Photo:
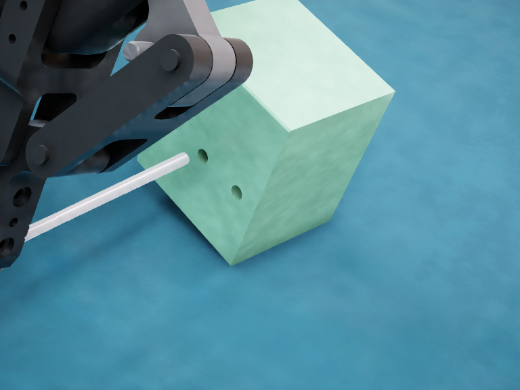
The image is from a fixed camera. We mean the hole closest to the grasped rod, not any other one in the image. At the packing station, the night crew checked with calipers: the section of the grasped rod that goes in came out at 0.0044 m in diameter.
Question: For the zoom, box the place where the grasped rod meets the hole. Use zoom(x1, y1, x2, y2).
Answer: zoom(110, 90, 230, 210)
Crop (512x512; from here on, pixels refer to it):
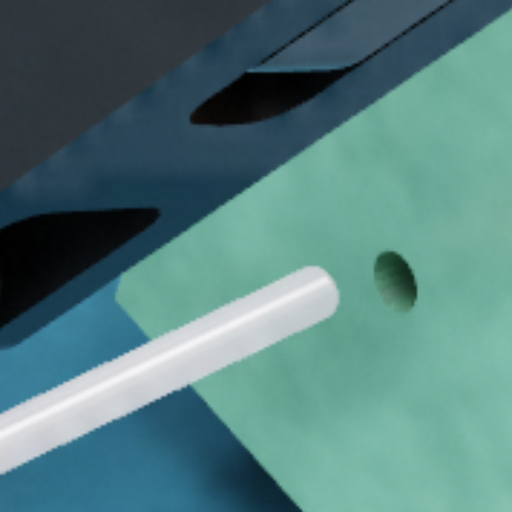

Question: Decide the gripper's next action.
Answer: Swing the grasped rod's tail end 4° toward the top of the picture and 5° away from the viewer, pivoting on its leading end. Shift the grasped rod 1 mm toward the bottom of the picture. Then push it straight in.
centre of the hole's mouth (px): (395, 281)
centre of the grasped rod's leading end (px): (322, 289)
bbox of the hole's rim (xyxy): [374, 250, 417, 312]
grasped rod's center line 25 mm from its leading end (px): (101, 395)
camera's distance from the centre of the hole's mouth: 39.4 cm
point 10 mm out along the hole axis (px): (302, 316)
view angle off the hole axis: 53°
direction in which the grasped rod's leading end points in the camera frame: [0.64, -0.35, 0.68]

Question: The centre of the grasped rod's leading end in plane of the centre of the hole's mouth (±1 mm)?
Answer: no
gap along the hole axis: 7 mm
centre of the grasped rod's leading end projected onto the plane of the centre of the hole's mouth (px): (386, 265)
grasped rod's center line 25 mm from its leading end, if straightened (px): (78, 380)
